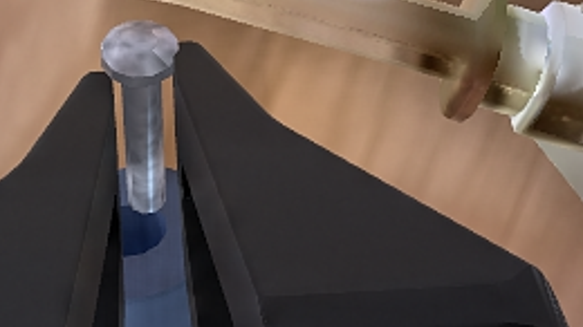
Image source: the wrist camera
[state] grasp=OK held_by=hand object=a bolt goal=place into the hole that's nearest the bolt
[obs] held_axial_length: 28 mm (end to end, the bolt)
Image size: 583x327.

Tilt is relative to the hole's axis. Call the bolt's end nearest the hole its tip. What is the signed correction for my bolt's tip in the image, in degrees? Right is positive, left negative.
6°

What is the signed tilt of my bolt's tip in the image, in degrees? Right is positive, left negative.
-6°

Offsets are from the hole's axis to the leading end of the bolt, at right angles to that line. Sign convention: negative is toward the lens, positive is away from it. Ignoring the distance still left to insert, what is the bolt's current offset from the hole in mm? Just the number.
-3.9

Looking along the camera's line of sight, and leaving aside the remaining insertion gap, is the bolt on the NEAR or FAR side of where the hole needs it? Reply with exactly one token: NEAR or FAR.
NEAR

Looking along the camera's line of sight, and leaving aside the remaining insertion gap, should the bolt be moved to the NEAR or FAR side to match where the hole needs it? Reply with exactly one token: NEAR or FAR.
FAR

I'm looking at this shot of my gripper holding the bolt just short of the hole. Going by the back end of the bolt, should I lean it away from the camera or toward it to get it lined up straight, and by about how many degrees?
Away from the camera, 9°

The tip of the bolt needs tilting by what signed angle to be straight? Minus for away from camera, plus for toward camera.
+9°

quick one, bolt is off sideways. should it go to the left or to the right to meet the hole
to the left
